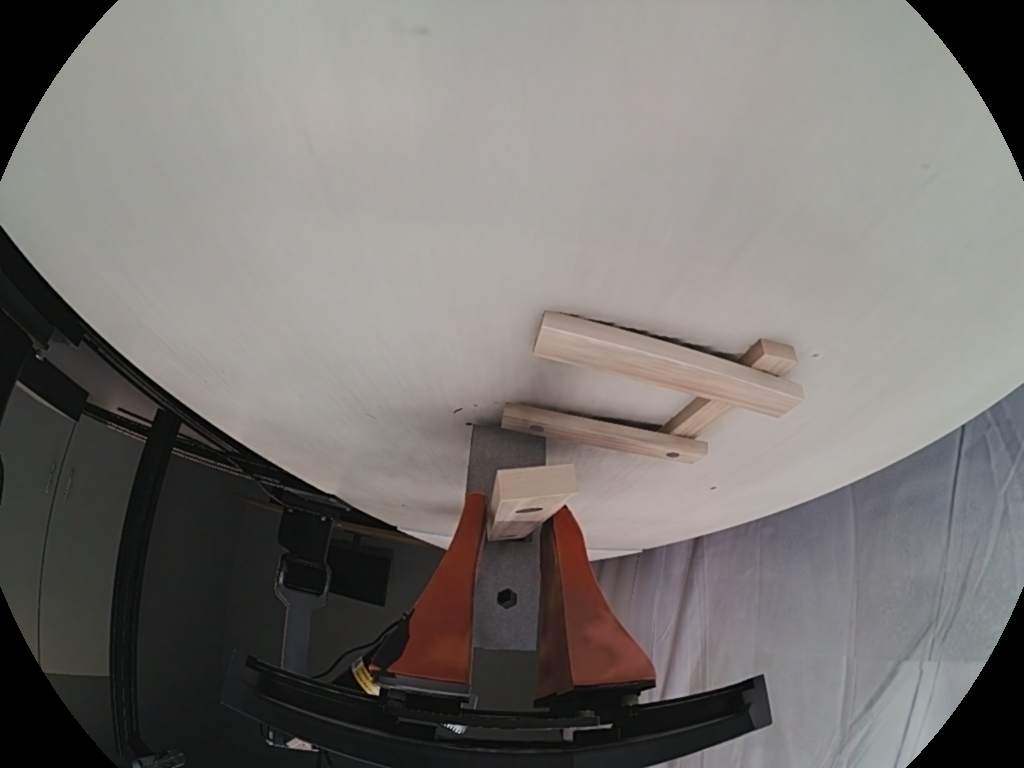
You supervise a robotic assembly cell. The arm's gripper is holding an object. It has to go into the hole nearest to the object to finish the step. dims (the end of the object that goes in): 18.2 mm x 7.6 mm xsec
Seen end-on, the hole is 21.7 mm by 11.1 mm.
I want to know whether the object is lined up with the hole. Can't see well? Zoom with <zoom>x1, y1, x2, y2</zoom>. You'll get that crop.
<zoom>460, 480, 570, 590</zoom>
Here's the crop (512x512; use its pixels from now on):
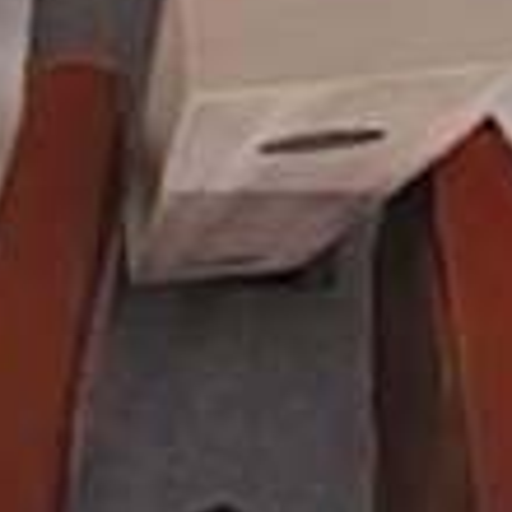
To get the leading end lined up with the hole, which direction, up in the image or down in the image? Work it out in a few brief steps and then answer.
Leading end at (210, 243), hole at (241, 235)
Gap along the axis ≈ 3.6 mm
Pushed straight in, it lands at (208, 246)
Its miss has a component of 11.9 px down in the image
Scale that way ≈ 8.84 px/mm
Offset = 11.9 / 8.84 = 1.3 mm
=> up
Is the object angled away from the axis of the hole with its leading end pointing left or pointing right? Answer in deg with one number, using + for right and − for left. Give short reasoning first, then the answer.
Leading end at (210, 243)
50 mm back along its center line: (251, 181)
If it were straight, that would be at (261, 186)
The difference has a component of 9.6 px left
At about 12.32 px/mm, that's 9.6 / 12.32 = 0.8 mm
Its rear end leans asin(0.8 / 50) = 1° that way, so its leading end points right
=> 1
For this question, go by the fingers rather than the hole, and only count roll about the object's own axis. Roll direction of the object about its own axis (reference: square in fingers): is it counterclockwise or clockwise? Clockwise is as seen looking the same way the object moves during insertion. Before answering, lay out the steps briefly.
Across its leading end, its midline runs from (127, 250) to (293, 235)
Square in the fingers, that would run from (127, 236) to (294, 249)
So it's rolled about 10° counterclockwise
=> counterclockwise
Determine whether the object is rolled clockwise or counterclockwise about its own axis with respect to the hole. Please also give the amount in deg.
10° counterclockwise
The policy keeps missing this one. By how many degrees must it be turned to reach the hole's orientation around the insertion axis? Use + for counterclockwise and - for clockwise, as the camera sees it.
-10°
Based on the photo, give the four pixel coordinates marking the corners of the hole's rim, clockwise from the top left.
(147, 178), (342, 193), (336, 290), (139, 276)
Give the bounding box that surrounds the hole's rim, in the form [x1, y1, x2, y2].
[139, 178, 342, 290]
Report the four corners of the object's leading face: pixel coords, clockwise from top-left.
(123, 217), (289, 202), (297, 268), (130, 284)
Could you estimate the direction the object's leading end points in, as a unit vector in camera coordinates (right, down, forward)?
[-0.08, 0.47, 0.88]
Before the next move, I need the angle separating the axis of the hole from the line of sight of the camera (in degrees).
8
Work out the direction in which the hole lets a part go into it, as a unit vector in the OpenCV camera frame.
[-0.10, 0.46, 0.88]
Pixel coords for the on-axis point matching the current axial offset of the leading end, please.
(245, 231)
